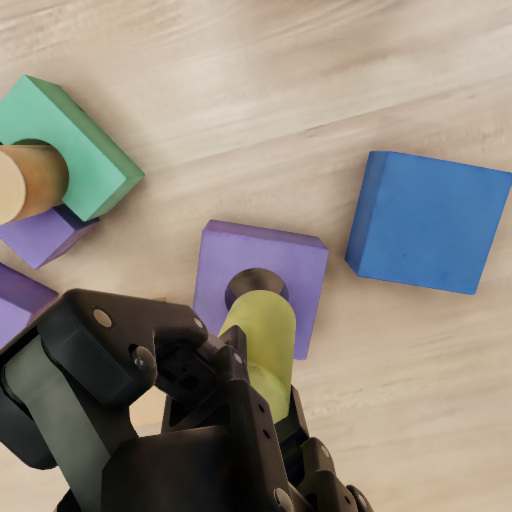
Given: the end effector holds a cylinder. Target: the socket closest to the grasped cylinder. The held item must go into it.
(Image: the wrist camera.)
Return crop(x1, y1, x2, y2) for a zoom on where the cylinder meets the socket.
crop(170, 230, 330, 390)
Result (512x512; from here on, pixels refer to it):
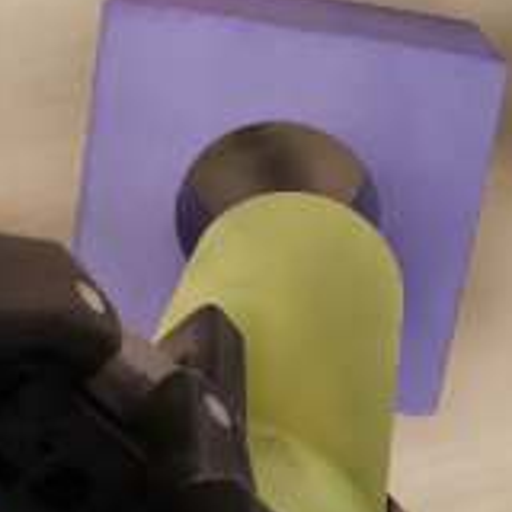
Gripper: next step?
Tilt the cylinder's back end 7° right, pivoting on its leading end. Shift the cylinder 3.1 mm left and 5.9 mm towards the camera. Then slide it straight in.
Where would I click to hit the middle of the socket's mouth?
(277, 219)
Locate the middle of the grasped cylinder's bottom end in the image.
(294, 290)
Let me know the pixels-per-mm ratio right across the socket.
5.2
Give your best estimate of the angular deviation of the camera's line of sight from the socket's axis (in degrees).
21
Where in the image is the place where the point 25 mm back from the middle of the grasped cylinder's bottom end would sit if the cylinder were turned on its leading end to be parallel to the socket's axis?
(296, 357)
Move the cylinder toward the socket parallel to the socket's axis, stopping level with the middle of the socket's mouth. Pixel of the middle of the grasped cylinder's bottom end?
(293, 247)
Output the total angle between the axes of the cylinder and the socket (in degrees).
7
